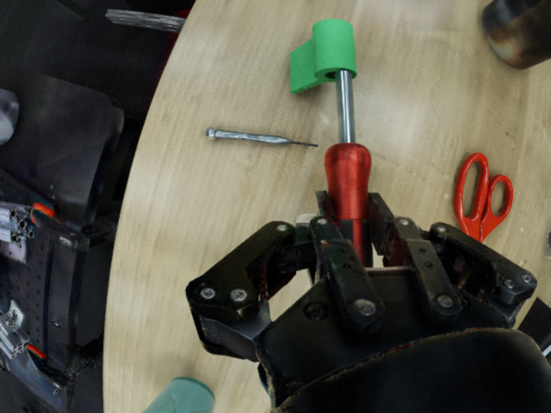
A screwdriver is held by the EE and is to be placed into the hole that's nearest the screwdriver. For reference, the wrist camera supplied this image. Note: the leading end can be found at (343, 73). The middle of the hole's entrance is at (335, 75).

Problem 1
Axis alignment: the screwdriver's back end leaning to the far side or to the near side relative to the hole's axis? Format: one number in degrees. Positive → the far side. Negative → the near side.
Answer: -7
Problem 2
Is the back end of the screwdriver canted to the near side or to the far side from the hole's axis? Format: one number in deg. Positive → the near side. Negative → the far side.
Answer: +7
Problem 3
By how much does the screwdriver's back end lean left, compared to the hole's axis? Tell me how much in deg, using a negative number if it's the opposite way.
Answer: -1
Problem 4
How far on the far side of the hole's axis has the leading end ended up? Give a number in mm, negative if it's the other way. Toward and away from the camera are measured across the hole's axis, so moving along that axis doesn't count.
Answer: -6.6
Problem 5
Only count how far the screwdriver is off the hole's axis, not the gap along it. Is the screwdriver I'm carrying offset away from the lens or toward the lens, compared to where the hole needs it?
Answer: It's offset toward the lens.
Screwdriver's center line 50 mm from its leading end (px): (347, 148)
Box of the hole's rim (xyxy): [324, 71, 346, 78]
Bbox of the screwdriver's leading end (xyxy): [335, 70, 351, 77]
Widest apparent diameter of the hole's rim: 22 px
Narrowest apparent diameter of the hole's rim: 7 px
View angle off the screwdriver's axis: 62 deg
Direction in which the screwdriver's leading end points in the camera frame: [0.00, -1.00, 0.02]
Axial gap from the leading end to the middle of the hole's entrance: 1.6 mm
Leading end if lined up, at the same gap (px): (335, 77)
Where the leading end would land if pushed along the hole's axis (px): (343, 71)
